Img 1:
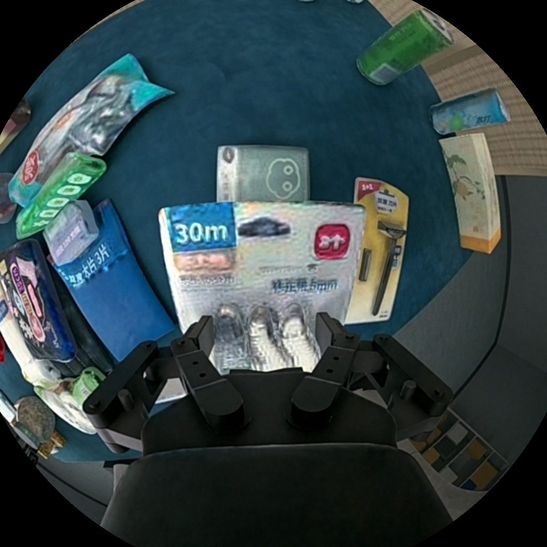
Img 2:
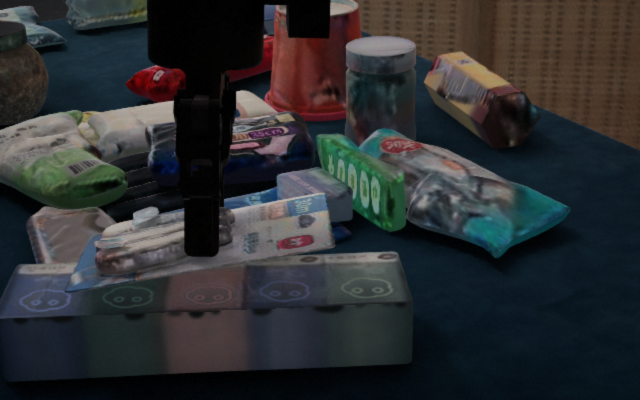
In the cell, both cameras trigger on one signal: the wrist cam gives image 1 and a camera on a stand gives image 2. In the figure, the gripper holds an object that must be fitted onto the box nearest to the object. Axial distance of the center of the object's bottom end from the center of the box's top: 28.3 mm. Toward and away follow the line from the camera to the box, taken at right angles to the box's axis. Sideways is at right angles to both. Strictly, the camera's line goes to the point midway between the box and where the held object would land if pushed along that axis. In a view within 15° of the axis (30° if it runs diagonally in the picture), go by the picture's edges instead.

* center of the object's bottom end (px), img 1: (265, 326)
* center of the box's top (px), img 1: (265, 309)
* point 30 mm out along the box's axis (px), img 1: (272, 326)
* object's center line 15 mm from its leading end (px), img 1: (266, 339)
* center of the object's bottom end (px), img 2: (203, 242)
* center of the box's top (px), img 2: (206, 282)
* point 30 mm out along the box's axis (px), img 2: (203, 243)
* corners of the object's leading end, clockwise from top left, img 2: (91, 237), (325, 193), (335, 247), (58, 299)
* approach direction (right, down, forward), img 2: [0.02, 0.91, 0.42]
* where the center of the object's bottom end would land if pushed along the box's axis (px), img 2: (205, 278)
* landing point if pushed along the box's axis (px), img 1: (259, 310)

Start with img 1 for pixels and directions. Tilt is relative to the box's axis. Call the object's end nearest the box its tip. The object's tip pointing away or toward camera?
toward

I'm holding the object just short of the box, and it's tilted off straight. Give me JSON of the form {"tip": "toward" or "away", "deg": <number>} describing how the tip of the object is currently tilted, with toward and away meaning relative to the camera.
{"tip": "toward", "deg": 5}

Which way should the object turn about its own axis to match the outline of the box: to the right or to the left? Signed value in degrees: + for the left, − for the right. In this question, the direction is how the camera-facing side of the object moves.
-1

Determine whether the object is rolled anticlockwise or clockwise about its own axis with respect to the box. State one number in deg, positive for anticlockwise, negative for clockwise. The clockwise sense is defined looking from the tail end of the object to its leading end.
1

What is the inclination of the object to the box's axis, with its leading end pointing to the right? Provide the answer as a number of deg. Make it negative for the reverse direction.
12

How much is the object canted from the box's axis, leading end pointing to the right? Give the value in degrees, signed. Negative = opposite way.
12

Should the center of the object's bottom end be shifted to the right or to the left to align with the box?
right

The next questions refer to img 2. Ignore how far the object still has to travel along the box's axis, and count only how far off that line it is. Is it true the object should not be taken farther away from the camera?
Yes

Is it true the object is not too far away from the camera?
No
